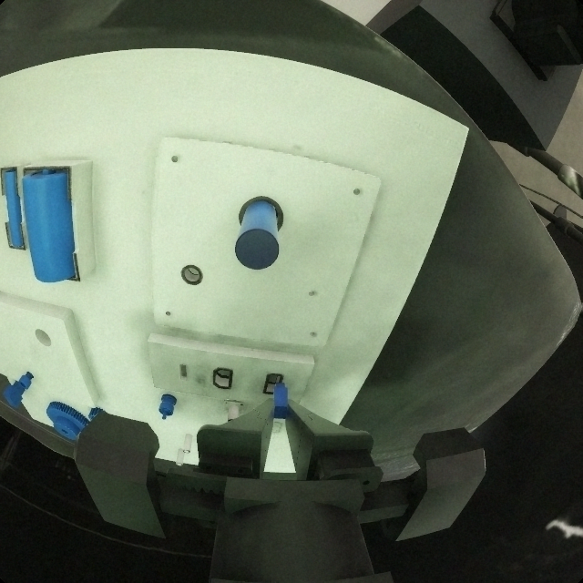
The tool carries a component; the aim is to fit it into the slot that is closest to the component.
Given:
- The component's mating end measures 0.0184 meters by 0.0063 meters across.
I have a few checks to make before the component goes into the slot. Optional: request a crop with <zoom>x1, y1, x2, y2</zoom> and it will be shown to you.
<zoom>220, 340, 320, 440</zoom>
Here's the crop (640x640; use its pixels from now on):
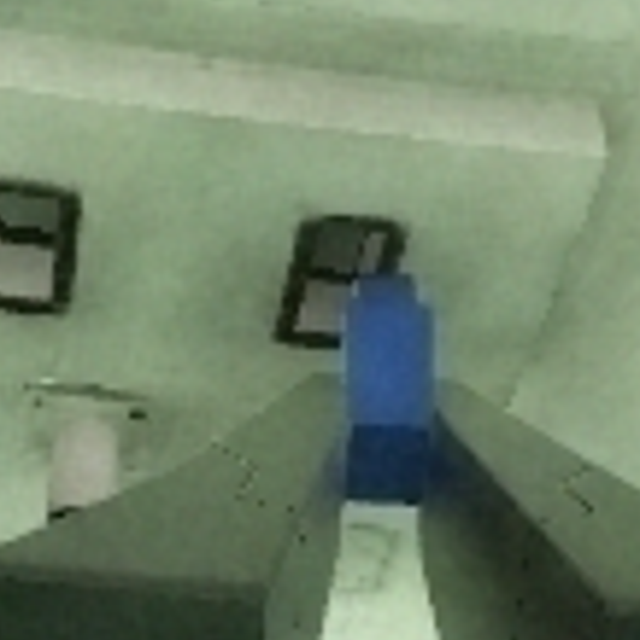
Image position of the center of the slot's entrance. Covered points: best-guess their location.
(339, 285)
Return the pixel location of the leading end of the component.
(379, 344)
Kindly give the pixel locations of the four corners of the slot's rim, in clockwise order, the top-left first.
(320, 226), (388, 233), (356, 340), (293, 334)
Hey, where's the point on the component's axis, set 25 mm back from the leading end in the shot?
(385, 457)
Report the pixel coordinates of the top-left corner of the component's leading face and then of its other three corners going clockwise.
(357, 271), (413, 275), (400, 413), (345, 410)
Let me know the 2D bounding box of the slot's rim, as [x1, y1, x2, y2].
[293, 226, 388, 340]
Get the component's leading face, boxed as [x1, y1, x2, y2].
[345, 271, 413, 413]
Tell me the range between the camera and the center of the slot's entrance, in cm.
20.9 cm
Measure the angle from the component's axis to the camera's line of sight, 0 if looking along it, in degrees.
28°
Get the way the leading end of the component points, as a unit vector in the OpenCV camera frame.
[-0.07, -0.13, 0.99]
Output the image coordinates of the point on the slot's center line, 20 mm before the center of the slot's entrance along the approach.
(344, 425)
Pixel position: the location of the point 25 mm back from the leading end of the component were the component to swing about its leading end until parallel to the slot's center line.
(390, 524)
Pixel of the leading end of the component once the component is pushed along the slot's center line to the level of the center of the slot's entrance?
(377, 314)
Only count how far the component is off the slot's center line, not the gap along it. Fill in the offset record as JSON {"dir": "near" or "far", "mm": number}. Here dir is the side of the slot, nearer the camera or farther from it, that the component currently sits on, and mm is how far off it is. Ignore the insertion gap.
{"dir": "far", "mm": 6}
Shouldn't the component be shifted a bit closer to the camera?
Yes
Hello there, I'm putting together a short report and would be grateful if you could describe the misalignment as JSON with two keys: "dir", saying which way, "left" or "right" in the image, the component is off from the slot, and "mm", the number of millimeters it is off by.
{"dir": "right", "mm": 4}
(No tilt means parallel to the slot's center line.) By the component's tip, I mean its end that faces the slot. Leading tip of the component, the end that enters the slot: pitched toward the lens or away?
Away
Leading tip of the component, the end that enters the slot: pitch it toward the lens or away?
Toward the lens
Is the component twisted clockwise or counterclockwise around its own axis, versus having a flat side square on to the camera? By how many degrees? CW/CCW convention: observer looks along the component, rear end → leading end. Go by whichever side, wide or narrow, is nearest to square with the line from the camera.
clockwise, 7°
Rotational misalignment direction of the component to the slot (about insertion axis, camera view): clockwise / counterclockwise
counterclockwise
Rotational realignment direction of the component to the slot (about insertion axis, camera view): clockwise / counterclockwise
clockwise
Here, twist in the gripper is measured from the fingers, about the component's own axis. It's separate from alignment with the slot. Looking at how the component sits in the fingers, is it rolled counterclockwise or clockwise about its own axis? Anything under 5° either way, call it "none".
none
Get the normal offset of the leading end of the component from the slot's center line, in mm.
7 mm
